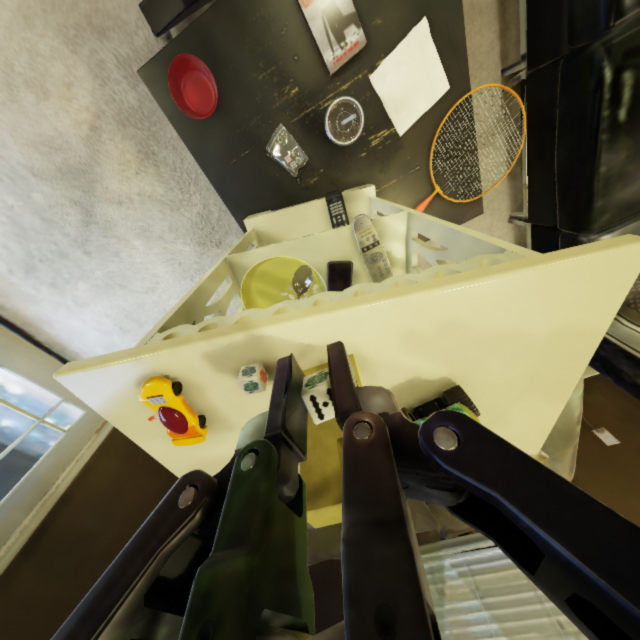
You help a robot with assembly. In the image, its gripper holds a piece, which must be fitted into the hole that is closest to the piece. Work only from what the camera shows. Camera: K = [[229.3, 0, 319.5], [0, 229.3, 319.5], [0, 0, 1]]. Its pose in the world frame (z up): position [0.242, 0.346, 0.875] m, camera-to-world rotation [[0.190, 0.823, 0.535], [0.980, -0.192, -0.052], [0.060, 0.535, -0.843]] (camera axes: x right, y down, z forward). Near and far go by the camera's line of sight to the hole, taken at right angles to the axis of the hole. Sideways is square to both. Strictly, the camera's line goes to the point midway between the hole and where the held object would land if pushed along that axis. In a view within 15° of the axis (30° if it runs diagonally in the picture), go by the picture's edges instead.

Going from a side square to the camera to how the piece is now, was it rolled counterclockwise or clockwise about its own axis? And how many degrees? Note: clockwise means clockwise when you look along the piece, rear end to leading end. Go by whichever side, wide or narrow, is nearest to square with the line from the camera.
clockwise, 7°

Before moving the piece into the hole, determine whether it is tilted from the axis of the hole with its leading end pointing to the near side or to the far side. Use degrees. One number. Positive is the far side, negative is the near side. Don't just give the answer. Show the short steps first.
Leading end at [330, 408]
10 mm back along its center line: [322, 390]
If it were straight, that would be at [322, 395]
The difference has a component of 5.1 px to the far side
At about 1.72 px/mm, that's 5.1 / 1.72 = 3.0 mm
Its rear end leans asin(3.0 / 10) = 17° that way, so its leading end points to the near side
So: -17

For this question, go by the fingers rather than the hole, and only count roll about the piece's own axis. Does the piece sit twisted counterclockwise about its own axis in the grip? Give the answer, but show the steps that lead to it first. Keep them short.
Across its leading end, its midline runs from [313, 415] to [346, 402]
Square in the fingers, that would run from [314, 413] to [346, 404]
So it's rolled about 9° counterclockwise
So: yes

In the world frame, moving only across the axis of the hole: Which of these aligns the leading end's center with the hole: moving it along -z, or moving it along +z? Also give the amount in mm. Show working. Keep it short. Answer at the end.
Move right ≈ -0.4 mm, along [-0.17, 0.92, -0.35]
Move to the far side ≈ -3.9 mm, along [0.06, -0.35, -0.94]
z: -0.4 × -0.35 + -3.9 × -0.94 = 3.8 mm
So: +z, 3.8 mm

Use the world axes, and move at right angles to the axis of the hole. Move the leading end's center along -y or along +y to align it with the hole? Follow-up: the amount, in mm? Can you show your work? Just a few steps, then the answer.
Move right ≈ -0.4 mm, along [-0.17, 0.92, -0.35]
Move to the far side ≈ -3.9 mm, along [0.06, -0.35, -0.94]
y: -0.4 × 0.92 + -3.9 × -0.35 = 1.0 mm
So: +y, 1.0 mm

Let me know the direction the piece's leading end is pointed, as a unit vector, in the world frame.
[0.93, 0.17, 0.32]

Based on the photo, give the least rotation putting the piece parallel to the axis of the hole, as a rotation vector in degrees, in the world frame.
[-3, 18, 0]

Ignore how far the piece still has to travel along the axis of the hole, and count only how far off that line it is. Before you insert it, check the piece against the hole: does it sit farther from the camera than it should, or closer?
Farther

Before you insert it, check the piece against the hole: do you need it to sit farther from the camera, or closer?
Closer

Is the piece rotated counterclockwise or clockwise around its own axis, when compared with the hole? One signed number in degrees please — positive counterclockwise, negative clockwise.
8

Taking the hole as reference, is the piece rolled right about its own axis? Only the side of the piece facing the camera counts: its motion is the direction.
yes

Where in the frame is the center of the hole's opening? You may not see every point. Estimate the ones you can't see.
[353, 450]

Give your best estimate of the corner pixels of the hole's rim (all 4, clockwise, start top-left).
[336, 438], [365, 430], [373, 463], [340, 472]

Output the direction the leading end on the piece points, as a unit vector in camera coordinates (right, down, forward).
[0.36, 0.91, 0.22]

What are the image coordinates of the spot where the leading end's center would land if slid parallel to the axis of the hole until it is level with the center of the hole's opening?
[350, 443]

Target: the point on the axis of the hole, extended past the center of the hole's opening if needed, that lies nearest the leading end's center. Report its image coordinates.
[333, 415]

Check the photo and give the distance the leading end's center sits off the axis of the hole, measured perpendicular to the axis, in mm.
3.9 mm
